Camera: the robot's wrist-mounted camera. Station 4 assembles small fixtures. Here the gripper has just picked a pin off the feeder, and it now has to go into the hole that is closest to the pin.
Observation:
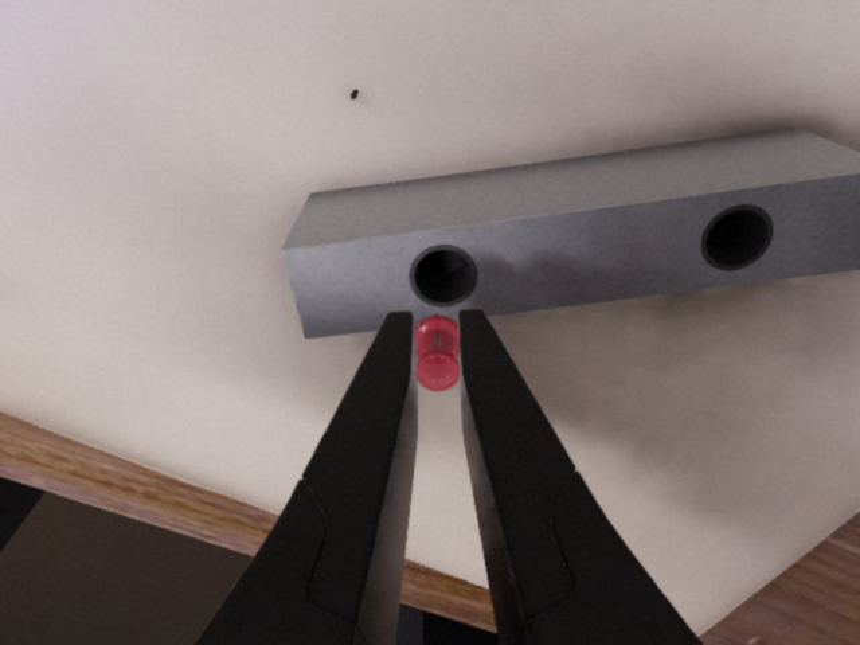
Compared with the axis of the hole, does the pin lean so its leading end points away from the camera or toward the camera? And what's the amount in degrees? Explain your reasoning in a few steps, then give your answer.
If it were straight, the pin would be seen about 28° from end-on
It's seen about 23° from end-on
Its rear end leans 28 - 23 = 5° toward the camera, so its leading end points away from the camera
Answer: away, 5 degrees
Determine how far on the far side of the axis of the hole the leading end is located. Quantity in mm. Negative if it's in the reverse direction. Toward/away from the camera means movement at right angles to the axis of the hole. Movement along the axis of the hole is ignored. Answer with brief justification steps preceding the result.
Leading end at [436, 312], hole at [443, 276]
Gap along the axis ≈ 14.7 mm
Pushed straight in, it lands at [435, 280]
Its miss has a component of 3.0 px away from the camera
Scale that way ≈ 4.28 px/mm
Offset = 3.0 / 4.28 = 0.7 mm
Answer: 0.7
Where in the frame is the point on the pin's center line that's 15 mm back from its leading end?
[437, 346]
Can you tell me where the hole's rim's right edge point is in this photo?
[472, 275]
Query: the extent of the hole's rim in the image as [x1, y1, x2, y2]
[414, 249, 472, 302]
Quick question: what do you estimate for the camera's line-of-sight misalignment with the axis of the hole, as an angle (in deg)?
25 degrees
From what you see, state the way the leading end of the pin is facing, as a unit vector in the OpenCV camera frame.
[0.00, -0.40, 0.92]
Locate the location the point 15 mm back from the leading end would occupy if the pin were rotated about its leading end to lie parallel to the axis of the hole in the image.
[438, 353]
